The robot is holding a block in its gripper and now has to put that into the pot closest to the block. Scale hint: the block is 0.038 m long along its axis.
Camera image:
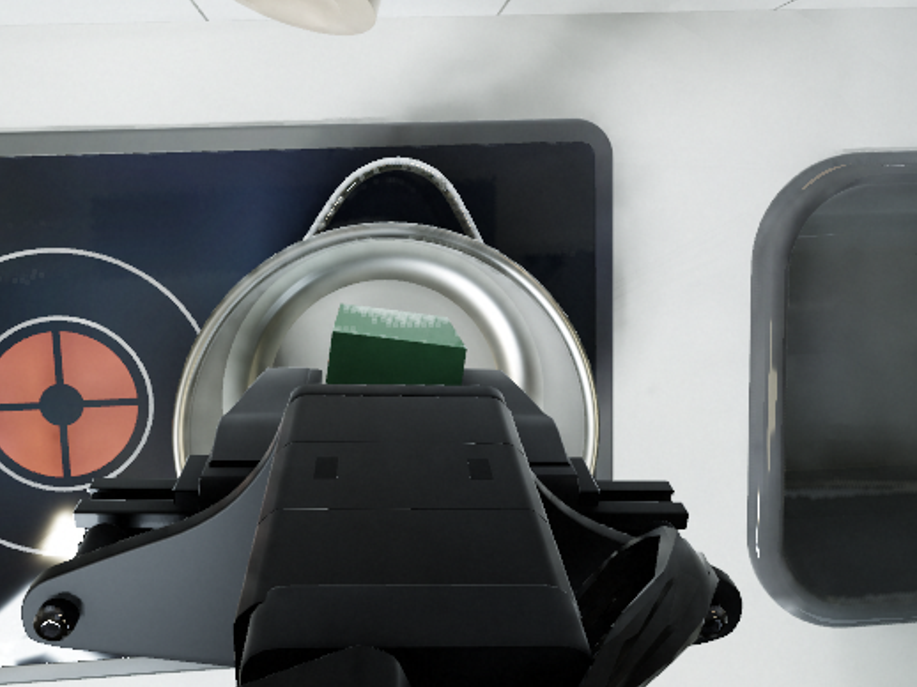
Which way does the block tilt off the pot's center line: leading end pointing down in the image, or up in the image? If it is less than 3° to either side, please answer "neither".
neither
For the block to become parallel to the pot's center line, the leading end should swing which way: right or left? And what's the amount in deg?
1° left
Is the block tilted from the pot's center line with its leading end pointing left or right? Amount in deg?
1° right
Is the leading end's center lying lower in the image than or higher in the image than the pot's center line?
higher
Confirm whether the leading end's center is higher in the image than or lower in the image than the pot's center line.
higher
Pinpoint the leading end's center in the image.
[384, 383]
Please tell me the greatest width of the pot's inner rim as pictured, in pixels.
408
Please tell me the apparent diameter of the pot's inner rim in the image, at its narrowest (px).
392
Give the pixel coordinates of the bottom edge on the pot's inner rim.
[391, 630]
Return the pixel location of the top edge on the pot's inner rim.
[389, 233]
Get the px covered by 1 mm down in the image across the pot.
3.4
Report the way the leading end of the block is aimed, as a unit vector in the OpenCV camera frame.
[-0.06, -0.12, 0.99]
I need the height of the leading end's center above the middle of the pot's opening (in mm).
28.7
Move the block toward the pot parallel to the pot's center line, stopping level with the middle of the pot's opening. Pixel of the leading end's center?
[381, 359]
